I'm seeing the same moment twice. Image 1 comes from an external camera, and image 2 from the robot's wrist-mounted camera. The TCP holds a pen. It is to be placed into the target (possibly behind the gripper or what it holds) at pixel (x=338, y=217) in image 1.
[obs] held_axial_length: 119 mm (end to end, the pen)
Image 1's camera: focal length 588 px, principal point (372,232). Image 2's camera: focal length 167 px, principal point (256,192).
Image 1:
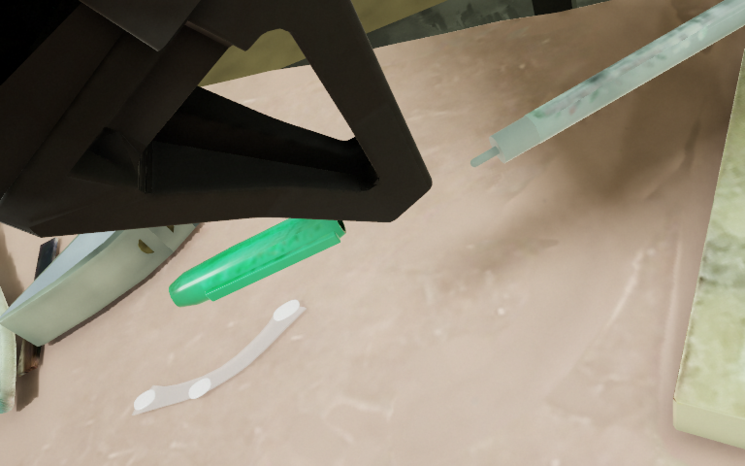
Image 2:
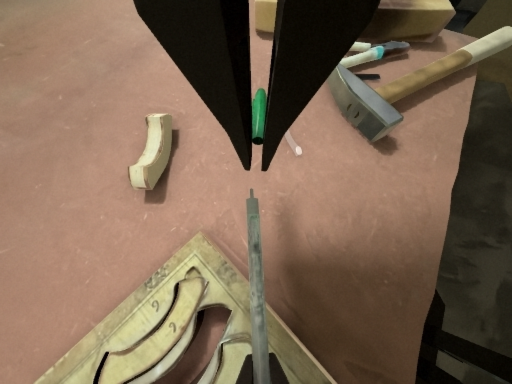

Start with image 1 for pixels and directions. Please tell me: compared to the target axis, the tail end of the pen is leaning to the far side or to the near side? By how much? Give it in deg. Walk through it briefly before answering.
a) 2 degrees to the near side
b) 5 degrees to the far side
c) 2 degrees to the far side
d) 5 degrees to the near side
Leading end at (470,165)
50 mm back along its center line: (656,57)
If it were straight, that would be at (673,67)
The difference has a component of 9.3 px to the far side
At about 2.01 px/mm, that's 9.3 / 2.01 = 4.6 mm
Its tail end leans asin(4.6 / 50) = 5° that way, so its leading end points to the near side
So: b

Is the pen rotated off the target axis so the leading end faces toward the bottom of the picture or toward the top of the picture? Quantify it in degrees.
Down, 4 degrees

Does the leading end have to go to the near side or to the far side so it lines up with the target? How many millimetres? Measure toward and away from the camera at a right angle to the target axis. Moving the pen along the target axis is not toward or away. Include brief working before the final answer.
Image 1: leading end at (470,165), target at (338,217)
Image 2: leading end at (251,188), target at (257,141)
Let g be the gap along the axis, d the offset away from image 1's camera, and s the offset downward in image 1
s ≈ 2.6 mm
In image 1 it looks 33.4 mm out along the axis: 0.99 g + 0.15 d = 33.4
In image 2 it looks -2.1 mm across the axis (right is positive): 0.75 d - 0.67 s = -2.1
Solving: g = 33.8 mm, d = -0.5 mm
So: Far side, 0.5 mm
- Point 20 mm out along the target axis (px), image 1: (412,181)
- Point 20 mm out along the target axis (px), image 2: (256,167)
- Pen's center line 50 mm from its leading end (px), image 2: (256,280)
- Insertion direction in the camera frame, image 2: [0.06, -0.93, 0.35]
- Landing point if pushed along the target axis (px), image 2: (254,142)
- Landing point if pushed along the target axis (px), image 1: (342,227)
